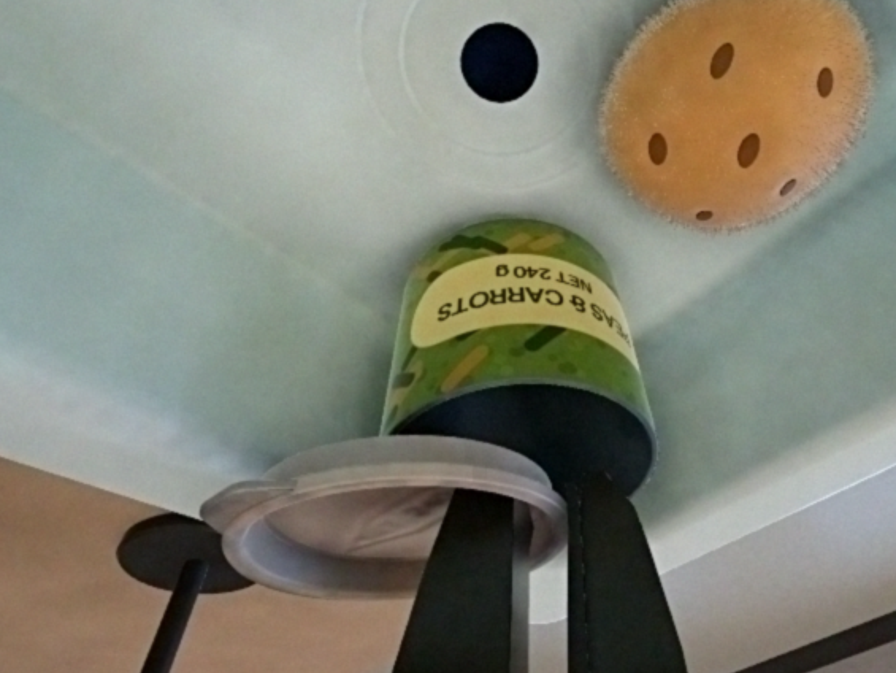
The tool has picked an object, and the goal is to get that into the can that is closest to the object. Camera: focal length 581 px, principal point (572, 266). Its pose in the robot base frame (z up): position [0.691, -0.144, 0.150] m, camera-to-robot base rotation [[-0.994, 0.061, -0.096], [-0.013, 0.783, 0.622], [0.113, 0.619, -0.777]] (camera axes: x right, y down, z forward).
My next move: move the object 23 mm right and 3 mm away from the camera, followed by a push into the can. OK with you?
Not yet. Swing the object's tail end 8 deg towards the camera, pivoting on its leading end. Then make that move, and push it straight in.
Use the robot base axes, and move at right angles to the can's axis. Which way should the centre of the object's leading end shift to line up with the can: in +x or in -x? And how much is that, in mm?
23 mm -x
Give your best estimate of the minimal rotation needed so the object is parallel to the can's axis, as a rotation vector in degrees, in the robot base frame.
[8, 1, 0]
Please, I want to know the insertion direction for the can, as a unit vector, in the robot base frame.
[0.00, 0.00, -1.00]
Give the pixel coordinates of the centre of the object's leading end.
(411, 502)
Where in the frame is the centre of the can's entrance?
(521, 472)
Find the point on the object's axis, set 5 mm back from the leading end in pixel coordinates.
(409, 527)
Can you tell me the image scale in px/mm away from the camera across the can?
2.6
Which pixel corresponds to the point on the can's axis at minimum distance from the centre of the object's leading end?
(522, 505)
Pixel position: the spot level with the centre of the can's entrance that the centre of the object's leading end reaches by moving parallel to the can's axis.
(415, 468)
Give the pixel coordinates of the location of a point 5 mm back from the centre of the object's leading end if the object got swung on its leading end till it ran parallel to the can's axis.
(408, 526)
